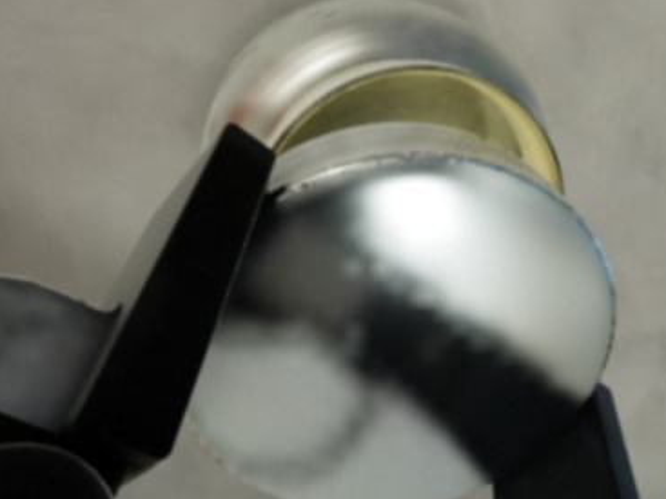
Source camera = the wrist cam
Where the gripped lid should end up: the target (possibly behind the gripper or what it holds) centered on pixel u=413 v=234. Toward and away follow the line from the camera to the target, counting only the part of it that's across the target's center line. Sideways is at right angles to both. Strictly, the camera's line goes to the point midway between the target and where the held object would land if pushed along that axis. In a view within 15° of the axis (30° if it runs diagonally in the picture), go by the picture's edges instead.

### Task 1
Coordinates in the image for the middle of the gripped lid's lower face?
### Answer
(389, 313)

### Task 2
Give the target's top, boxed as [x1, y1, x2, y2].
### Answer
[246, 63, 564, 369]

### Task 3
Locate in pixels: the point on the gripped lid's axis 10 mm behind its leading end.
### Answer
(400, 354)

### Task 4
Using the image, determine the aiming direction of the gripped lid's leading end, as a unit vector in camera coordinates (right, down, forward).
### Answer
[-0.14, -0.44, 0.89]

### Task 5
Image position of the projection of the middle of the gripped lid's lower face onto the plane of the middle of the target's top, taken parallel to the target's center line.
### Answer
(374, 277)

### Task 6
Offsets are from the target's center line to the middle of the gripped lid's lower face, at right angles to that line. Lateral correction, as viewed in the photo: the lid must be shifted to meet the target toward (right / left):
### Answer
Right

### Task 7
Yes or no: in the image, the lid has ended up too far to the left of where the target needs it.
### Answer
Yes

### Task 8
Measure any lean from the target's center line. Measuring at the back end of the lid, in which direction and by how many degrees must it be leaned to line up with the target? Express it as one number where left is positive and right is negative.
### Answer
-4.8°

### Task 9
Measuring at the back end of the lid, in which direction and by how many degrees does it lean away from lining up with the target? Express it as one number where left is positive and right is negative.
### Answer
+4.8°

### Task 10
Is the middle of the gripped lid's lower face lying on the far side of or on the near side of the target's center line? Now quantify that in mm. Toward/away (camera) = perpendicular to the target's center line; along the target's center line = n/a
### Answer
4.0 mm to the far side

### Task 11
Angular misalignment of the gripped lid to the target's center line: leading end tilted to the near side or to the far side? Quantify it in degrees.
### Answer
2.3 degrees to the near side

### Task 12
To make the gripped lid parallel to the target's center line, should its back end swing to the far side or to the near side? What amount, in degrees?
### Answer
2.3 degrees to the near side
